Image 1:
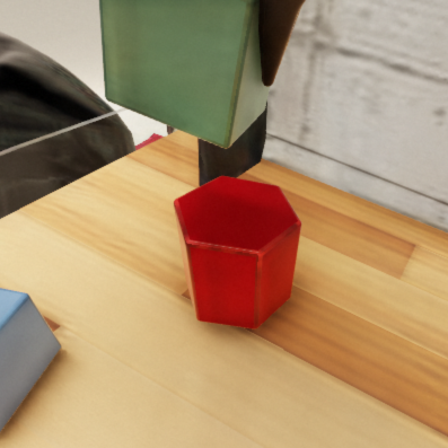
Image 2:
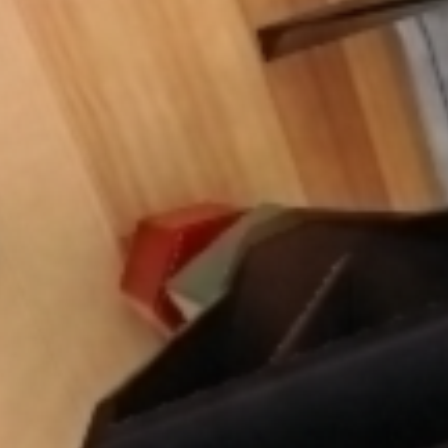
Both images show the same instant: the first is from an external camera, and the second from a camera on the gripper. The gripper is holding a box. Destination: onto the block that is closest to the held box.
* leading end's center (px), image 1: (194, 107)
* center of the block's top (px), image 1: (237, 210)
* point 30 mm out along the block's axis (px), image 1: (237, 121)
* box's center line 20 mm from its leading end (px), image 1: (202, 17)
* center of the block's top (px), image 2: (233, 288)
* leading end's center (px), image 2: (246, 293)
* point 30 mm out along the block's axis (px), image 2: (281, 307)
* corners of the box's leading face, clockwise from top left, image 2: (160, 284), (262, 198), (322, 300), (230, 384)
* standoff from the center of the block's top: 33.7 mm
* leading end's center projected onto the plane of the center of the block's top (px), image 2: (196, 274)
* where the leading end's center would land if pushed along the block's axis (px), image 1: (203, 213)
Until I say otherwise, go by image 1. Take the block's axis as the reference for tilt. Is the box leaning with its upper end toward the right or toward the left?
Its upper end is leaning toward the right.
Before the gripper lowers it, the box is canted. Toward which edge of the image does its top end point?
Right
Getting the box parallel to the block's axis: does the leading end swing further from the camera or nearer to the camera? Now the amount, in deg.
0°
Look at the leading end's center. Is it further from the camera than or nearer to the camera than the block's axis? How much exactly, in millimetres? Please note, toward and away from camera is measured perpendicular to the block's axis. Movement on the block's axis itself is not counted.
nearer, 1.3 mm
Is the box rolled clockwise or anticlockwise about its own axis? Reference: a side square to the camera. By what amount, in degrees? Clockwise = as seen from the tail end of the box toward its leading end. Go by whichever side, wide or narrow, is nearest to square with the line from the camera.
clockwise, 22°
